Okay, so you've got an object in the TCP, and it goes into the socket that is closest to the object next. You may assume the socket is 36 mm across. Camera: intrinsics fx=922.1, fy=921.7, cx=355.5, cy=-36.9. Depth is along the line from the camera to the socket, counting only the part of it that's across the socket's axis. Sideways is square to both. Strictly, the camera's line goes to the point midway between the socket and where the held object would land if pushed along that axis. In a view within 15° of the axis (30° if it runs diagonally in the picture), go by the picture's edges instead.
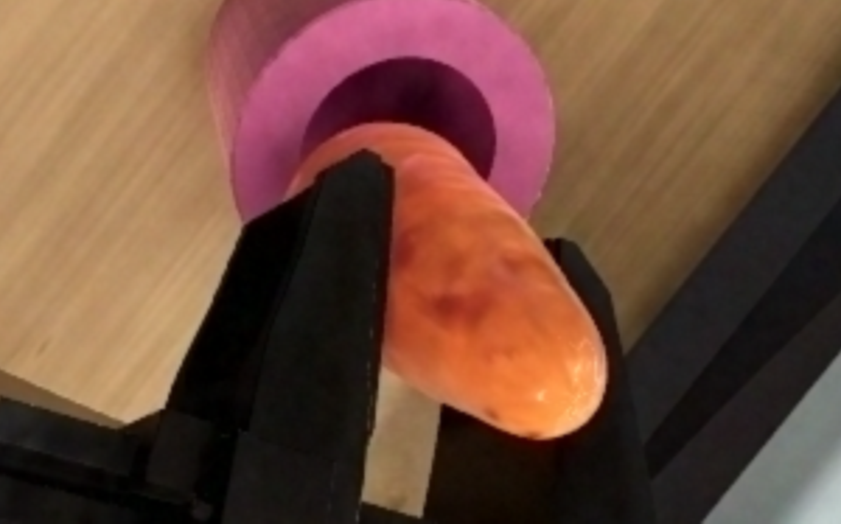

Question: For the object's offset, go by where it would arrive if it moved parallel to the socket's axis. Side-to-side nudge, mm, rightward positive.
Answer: 9.6 mm
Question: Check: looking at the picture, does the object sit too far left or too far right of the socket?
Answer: Too far left
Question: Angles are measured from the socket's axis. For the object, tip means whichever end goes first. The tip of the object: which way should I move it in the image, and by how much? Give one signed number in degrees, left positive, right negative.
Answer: -10°
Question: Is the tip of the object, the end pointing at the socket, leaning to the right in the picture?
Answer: No
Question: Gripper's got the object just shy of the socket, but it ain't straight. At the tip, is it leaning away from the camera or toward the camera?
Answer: Away
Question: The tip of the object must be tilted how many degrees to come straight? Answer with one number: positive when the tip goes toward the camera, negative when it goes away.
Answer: +5°
